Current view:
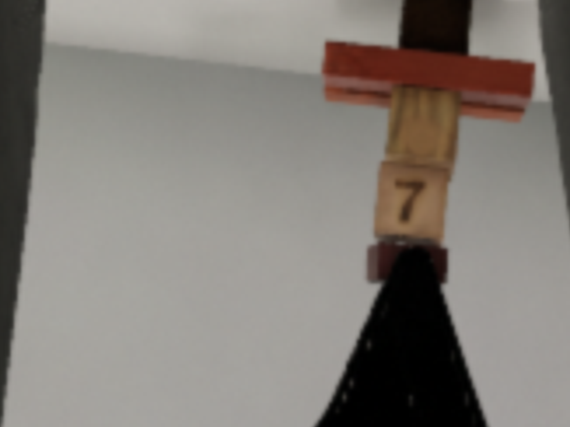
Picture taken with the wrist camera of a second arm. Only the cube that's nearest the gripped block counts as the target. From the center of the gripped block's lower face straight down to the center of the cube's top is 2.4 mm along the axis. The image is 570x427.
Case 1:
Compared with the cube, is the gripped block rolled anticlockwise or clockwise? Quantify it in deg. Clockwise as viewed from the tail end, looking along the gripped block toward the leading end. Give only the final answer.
11 deg clockwise
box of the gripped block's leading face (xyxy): [367, 241, 448, 251]
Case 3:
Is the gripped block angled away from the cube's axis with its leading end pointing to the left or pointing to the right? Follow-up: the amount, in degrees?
3 deg left
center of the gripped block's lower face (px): (407, 246)
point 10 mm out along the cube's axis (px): (405, 265)
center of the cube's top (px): (407, 240)
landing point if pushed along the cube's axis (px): (407, 240)
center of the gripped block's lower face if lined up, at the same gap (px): (407, 246)
